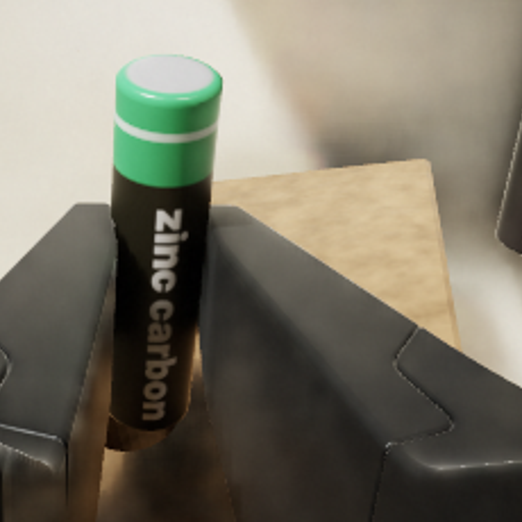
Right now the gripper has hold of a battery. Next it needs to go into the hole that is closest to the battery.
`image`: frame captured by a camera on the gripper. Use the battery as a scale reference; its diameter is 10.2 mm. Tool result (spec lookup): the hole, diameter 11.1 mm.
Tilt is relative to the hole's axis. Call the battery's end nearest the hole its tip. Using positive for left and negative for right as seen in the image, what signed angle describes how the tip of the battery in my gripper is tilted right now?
13°
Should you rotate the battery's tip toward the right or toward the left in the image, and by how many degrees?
Toward the right, 13°
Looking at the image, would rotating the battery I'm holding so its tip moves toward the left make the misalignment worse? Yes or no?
Yes
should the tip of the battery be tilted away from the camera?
no
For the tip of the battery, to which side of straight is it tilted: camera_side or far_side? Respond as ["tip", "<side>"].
["tip", "far_side"]
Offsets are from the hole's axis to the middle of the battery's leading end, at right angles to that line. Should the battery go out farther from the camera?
Yes
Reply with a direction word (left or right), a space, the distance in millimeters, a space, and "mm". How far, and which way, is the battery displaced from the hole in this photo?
right 2 mm
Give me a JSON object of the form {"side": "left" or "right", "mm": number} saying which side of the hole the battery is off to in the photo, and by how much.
{"side": "right", "mm": 2}
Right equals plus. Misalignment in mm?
2 mm
